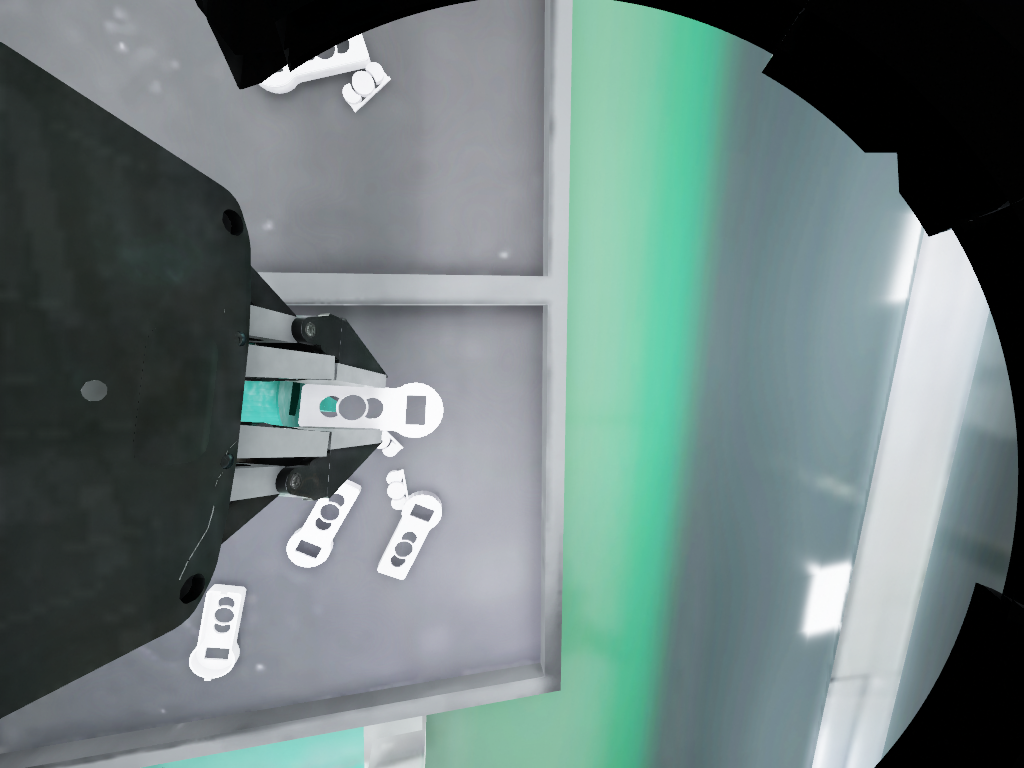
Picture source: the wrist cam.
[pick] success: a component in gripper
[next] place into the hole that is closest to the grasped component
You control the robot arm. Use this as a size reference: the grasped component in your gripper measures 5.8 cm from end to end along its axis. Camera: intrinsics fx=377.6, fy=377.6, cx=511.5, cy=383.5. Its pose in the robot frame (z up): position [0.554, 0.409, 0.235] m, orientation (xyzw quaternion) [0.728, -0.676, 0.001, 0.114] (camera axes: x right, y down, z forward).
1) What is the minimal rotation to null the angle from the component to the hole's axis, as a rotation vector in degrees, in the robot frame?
[-6, 0, 1]
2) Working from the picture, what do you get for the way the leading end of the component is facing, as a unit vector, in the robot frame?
[0.02, 1.00, 0.10]
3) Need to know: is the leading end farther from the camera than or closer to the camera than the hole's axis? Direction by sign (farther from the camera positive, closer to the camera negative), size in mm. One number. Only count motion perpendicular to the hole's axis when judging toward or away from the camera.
-0.3
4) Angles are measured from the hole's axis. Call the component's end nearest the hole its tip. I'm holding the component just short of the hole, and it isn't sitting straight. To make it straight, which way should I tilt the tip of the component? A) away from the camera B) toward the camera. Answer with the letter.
A
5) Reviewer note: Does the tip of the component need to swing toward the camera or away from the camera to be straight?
The tip needs to swing 6° away from the camera.
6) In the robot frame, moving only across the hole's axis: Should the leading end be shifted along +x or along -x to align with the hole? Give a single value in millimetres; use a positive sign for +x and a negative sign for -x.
5.2
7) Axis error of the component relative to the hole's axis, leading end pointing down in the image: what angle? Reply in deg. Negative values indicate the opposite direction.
0
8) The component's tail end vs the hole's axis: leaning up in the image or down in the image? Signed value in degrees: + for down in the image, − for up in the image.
0
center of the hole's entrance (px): (295, 392)
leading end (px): (302, 406)
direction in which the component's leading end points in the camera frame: [-0.96, -0.06, -0.26]
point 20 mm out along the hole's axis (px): (346, 395)
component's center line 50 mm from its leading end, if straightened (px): (424, 411)
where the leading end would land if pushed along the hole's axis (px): (294, 405)
